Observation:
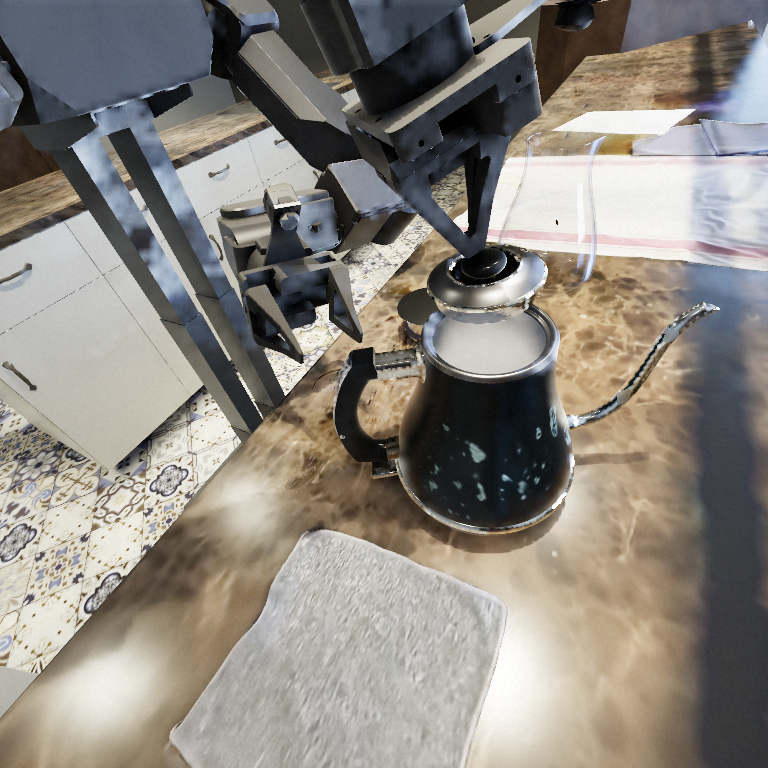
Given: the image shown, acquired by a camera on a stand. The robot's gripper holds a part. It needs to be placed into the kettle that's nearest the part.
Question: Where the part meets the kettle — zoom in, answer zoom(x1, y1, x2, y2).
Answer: zoom(350, 190, 570, 410)
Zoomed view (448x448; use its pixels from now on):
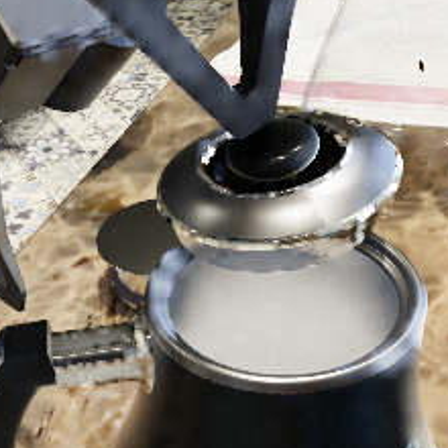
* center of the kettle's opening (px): x=280, y=287
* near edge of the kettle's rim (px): x=275, y=375
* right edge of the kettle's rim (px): x=415, y=290
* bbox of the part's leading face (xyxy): [175, 155, 384, 274]
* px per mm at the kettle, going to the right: 3.1
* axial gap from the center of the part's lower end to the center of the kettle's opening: 12.9 mm
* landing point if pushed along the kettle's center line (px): x=274, y=241
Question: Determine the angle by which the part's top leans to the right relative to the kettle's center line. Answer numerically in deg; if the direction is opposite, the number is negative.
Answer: -6
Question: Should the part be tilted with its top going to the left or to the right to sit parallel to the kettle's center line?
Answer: right
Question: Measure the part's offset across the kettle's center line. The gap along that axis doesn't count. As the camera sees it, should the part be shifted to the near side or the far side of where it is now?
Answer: the near side
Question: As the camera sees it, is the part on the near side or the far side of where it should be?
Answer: the far side
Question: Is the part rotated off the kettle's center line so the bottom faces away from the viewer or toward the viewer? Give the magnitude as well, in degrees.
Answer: 1° away
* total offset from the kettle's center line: 26.5 mm
